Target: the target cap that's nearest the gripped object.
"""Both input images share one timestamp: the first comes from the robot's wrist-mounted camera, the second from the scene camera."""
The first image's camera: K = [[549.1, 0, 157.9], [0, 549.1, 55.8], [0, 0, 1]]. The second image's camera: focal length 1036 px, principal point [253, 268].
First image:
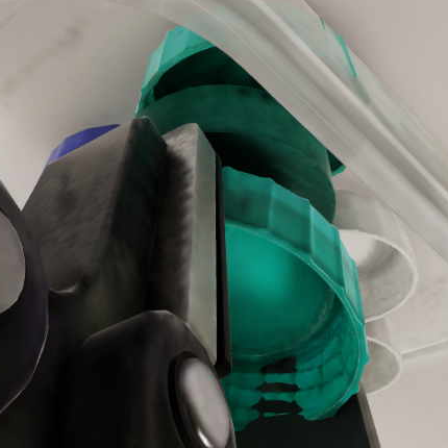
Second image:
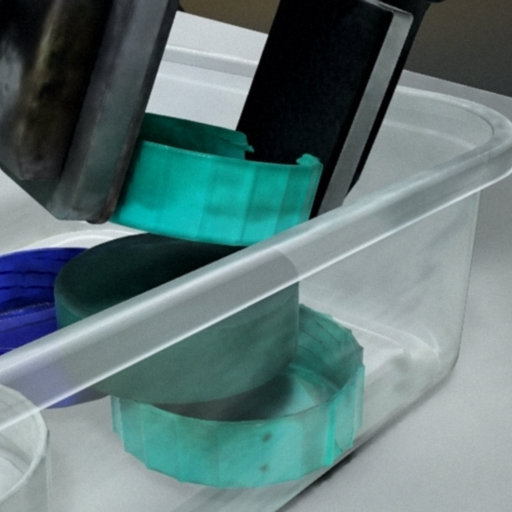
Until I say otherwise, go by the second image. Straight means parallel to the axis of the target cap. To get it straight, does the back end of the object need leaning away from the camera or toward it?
Toward the camera

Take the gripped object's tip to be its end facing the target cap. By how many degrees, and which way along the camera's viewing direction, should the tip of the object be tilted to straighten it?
10° away from the camera

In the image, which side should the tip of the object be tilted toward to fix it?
Right

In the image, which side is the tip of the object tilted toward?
Left
